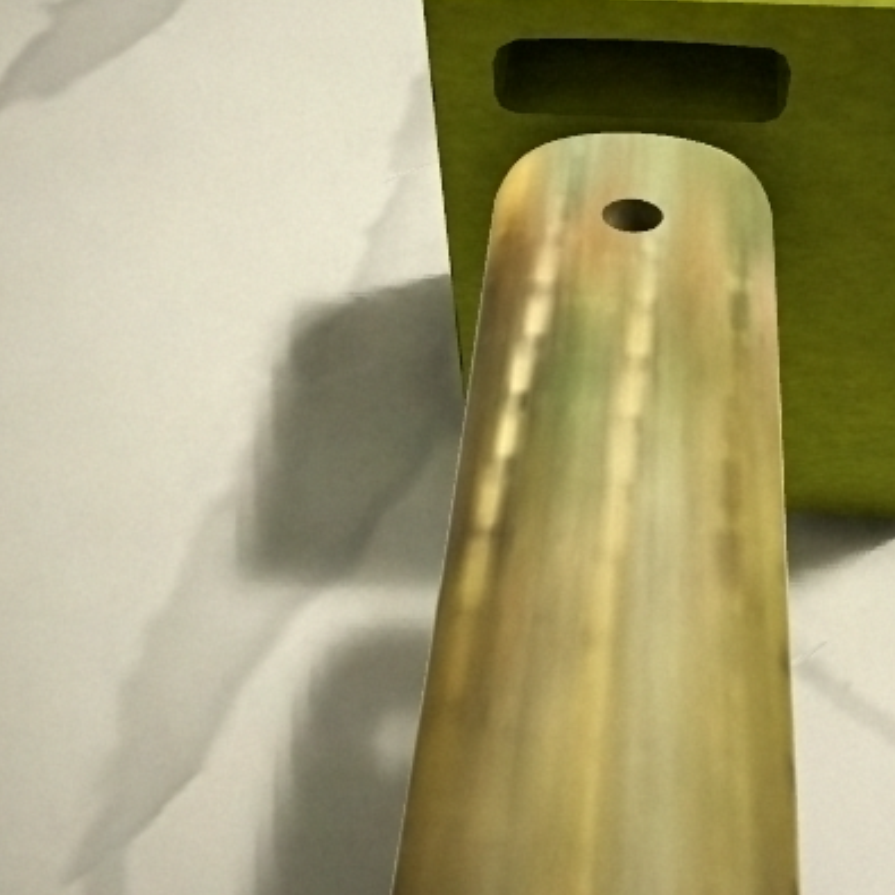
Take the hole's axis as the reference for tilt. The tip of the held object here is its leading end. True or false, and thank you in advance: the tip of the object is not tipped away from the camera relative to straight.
False

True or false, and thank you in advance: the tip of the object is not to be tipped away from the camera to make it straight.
True

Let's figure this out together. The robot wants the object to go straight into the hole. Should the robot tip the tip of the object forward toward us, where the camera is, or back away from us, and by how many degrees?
Forward toward us, 14 degrees.

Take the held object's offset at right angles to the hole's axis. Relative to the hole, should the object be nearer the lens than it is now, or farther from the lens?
Nearer

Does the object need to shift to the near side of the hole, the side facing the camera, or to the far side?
near
